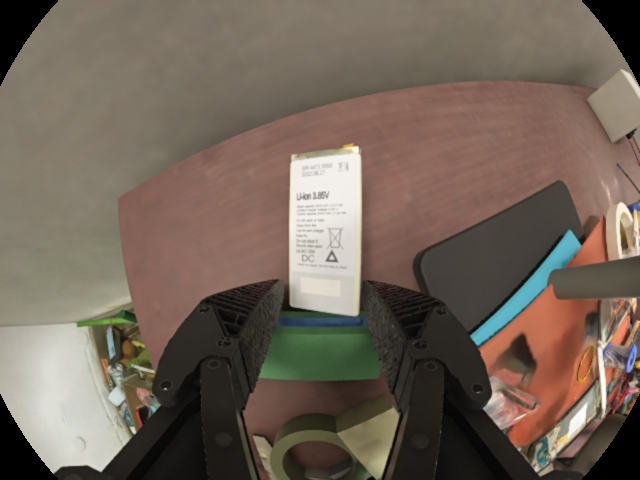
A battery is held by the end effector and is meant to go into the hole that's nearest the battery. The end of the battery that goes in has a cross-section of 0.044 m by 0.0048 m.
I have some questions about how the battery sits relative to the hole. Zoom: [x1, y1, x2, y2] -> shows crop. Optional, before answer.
[190, 100, 480, 390]
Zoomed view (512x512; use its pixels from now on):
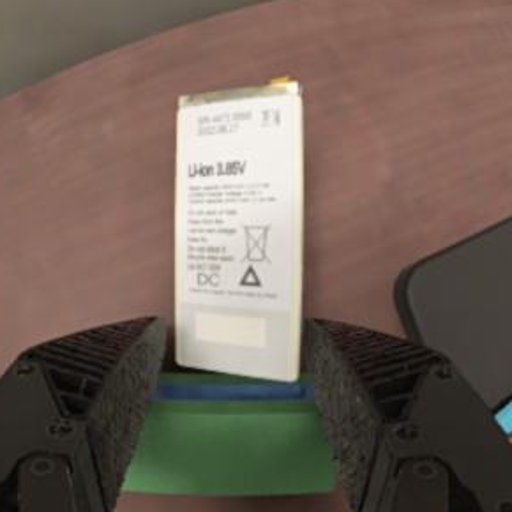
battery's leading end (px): (234, 373)
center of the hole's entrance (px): (232, 392)
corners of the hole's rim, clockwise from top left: (162, 383), (303, 383), (307, 398), (158, 398)
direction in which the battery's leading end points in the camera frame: [-0.01, 1.00, 0.04]
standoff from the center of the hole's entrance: 7.7 mm
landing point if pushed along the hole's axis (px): (234, 393)
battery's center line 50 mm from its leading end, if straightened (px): (233, 223)
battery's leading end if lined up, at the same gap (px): (232, 372)
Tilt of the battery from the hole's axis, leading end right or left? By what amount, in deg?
left, 1 degree
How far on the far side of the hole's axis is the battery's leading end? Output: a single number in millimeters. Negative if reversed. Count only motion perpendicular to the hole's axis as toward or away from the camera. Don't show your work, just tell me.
-0.4
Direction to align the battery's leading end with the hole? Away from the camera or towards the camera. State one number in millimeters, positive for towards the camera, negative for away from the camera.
-0.4
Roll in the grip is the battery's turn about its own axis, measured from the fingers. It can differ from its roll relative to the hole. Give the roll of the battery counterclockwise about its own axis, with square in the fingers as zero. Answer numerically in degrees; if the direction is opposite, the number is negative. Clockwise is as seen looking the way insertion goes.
-24
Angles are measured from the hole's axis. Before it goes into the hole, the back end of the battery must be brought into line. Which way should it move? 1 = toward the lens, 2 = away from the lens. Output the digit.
1
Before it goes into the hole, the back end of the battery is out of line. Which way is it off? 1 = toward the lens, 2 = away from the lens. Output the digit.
2
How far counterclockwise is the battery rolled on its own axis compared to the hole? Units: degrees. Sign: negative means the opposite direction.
-24
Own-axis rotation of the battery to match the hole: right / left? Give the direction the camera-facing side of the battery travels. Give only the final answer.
right
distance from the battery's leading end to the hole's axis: 0.7 mm
